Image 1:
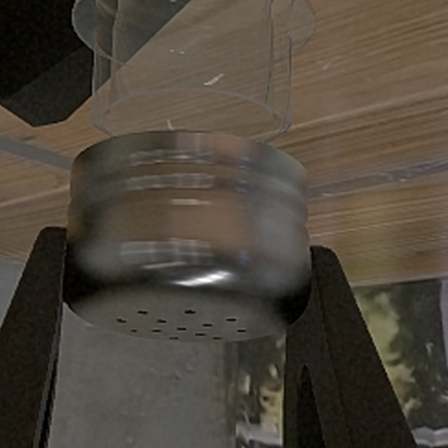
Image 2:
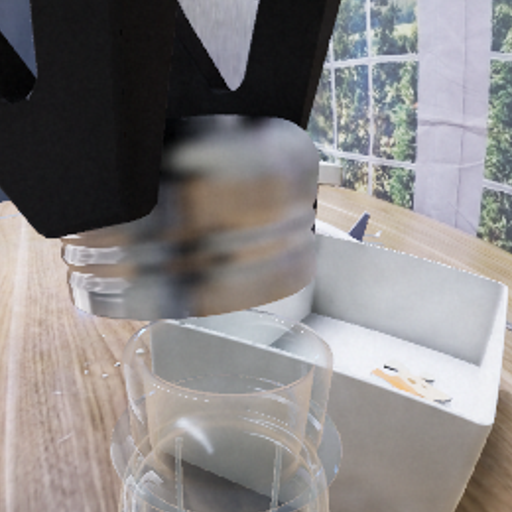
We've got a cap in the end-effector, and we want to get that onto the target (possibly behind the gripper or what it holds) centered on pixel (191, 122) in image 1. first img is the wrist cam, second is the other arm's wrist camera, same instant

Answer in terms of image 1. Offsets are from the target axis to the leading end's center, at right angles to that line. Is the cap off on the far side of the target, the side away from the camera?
No
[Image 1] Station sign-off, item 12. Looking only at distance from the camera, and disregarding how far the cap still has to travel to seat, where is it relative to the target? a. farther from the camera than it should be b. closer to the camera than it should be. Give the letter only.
b
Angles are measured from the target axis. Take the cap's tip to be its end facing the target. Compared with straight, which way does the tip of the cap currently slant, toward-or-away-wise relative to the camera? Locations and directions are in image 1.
Away from the camera
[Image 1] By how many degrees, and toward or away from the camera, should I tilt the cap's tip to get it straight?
5 degrees, toward the camera.
